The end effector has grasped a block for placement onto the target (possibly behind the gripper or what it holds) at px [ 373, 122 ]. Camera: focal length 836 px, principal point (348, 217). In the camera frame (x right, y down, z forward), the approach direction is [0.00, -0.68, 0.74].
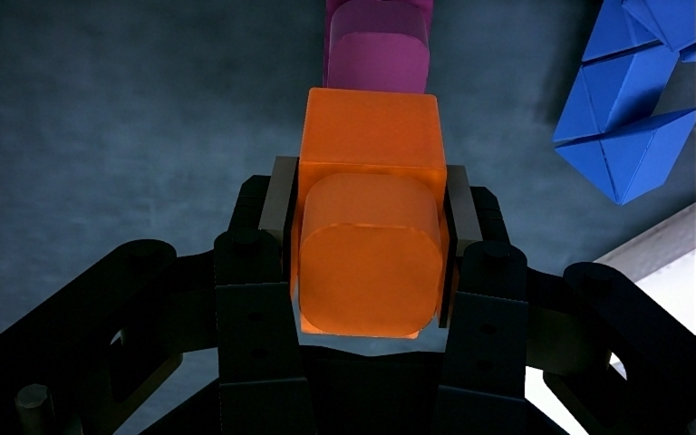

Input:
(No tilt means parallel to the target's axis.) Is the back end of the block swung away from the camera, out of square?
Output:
No

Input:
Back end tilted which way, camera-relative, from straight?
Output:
Toward the camera.

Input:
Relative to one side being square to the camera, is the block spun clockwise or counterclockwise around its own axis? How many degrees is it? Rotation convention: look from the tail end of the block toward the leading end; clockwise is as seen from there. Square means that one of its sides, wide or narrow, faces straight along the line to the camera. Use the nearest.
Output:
3 degrees clockwise

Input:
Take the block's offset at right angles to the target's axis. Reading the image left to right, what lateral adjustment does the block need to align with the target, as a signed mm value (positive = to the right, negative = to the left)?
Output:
+3 mm

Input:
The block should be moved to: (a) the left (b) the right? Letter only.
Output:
b

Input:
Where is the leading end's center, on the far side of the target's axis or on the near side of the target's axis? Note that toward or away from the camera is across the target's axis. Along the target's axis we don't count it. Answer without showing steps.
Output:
near side
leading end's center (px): (366, 200)
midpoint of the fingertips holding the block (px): (367, 208)
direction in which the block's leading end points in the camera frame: [0.02, -0.55, 0.83]

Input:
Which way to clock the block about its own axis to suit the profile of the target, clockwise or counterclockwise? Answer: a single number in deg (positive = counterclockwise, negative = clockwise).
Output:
-1

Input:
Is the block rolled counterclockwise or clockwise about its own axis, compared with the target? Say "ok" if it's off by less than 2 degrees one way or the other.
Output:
ok
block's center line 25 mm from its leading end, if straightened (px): (367, 268)
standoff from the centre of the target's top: 37 mm
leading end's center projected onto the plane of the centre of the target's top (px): (364, 117)
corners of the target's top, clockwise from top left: (329, 29), (435, 35), (409, 200), (320, 196)
